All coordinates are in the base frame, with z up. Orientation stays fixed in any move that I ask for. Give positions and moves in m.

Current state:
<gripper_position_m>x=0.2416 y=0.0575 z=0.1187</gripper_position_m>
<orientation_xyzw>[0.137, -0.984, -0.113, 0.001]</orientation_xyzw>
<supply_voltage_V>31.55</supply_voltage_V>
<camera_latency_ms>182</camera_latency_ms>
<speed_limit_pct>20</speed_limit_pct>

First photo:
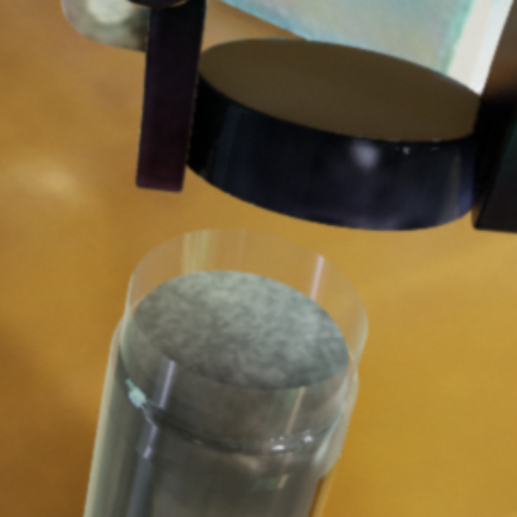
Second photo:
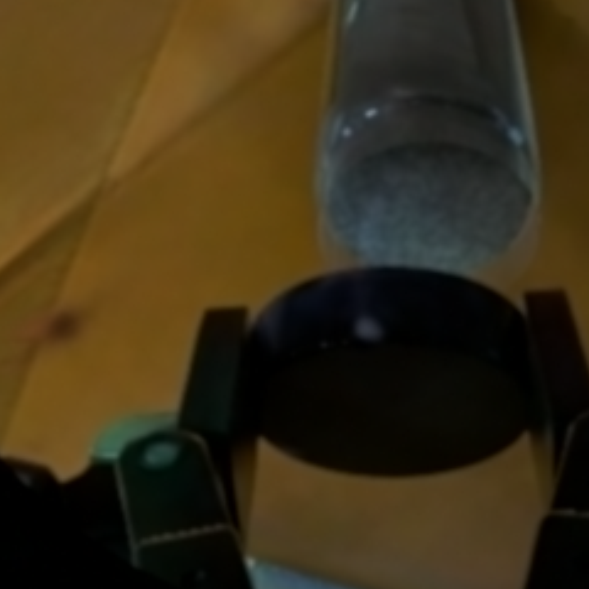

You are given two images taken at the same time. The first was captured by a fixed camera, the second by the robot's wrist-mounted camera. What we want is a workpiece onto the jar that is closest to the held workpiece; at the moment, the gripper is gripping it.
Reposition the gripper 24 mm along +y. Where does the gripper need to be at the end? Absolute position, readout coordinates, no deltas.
x=0.2416 y=0.0815 z=0.1187
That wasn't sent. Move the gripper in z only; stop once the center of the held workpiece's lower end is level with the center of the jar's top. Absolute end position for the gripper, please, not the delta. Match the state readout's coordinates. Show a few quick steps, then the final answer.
Now at x=0.2416 y=0.0575 z=0.1187
Move by x=0.0000 y=0.0000 z=-0.0378
x: 0.2416 + 0.0000 = 0.2416
y: 0.0575 + 0.0000 = 0.0575
z: 0.1187 - 0.0378 = 0.0809
Final answer: x=0.2416 y=0.0575 z=0.0809
